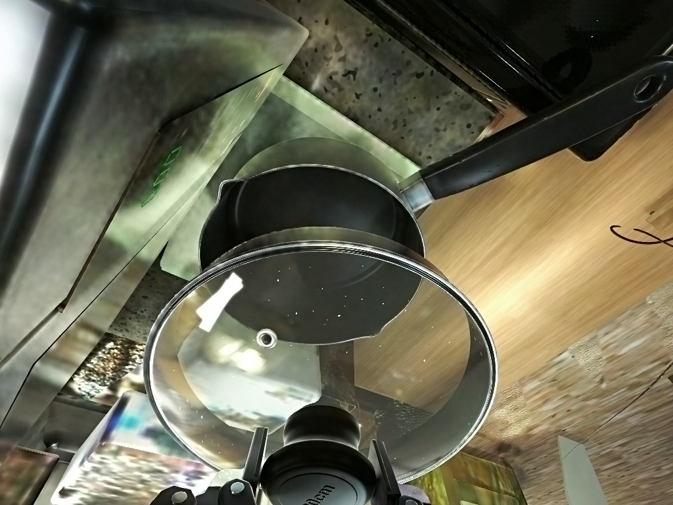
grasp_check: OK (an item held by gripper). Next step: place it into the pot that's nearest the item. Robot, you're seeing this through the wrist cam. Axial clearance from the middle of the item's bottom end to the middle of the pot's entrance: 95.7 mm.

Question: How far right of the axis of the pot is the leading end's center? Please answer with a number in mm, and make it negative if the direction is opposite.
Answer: 11.9

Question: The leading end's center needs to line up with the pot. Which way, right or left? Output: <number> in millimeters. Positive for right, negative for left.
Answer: -11.9

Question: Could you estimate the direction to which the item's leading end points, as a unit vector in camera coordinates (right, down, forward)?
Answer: [0.00, -0.44, 0.90]

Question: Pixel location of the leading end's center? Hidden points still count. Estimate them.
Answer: [324, 361]

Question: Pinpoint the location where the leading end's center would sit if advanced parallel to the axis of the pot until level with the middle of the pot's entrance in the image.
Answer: [327, 272]

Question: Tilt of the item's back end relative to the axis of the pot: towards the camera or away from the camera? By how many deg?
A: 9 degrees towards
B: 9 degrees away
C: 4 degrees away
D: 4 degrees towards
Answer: A

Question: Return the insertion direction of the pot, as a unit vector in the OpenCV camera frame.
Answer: [-0.01, -0.58, 0.82]

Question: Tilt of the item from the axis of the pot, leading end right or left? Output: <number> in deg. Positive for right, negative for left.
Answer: 1

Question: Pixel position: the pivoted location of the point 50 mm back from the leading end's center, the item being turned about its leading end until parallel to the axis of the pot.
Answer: [322, 438]
